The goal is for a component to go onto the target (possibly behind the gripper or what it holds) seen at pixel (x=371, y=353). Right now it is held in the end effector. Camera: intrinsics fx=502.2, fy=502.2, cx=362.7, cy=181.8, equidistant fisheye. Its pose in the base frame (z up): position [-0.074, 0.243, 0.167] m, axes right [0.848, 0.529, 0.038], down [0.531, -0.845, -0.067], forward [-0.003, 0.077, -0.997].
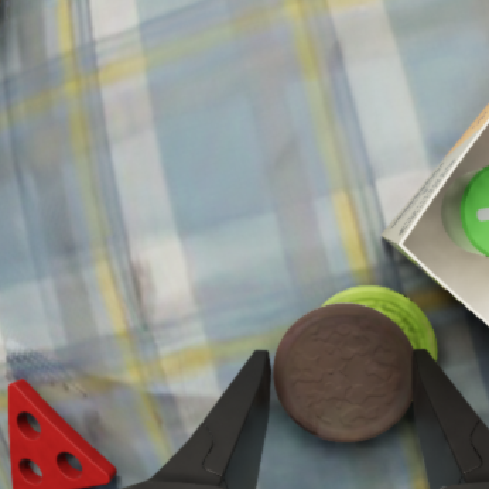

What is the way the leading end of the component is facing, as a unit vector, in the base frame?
[0.07, -0.11, -0.99]
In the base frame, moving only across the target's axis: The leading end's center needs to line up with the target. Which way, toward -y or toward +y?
+y
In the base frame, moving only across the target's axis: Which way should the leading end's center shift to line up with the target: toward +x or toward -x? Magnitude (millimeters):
5.0 mm +x
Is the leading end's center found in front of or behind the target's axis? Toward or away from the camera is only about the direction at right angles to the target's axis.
Behind
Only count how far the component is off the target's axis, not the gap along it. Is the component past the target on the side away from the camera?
Yes
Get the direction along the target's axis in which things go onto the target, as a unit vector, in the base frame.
[0.00, 0.00, -1.00]
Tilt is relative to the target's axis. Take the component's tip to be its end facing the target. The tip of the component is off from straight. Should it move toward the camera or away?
toward
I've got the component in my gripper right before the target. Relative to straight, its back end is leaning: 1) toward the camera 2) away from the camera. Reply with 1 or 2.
1
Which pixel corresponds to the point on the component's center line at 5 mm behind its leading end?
[345, 374]
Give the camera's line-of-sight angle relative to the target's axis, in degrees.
16.0
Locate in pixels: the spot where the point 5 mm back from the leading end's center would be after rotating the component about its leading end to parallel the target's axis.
[345, 376]
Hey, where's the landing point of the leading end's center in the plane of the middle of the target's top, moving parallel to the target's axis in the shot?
[345, 366]
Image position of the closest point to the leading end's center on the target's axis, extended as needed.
[372, 358]
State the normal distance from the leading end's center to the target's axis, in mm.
9.5
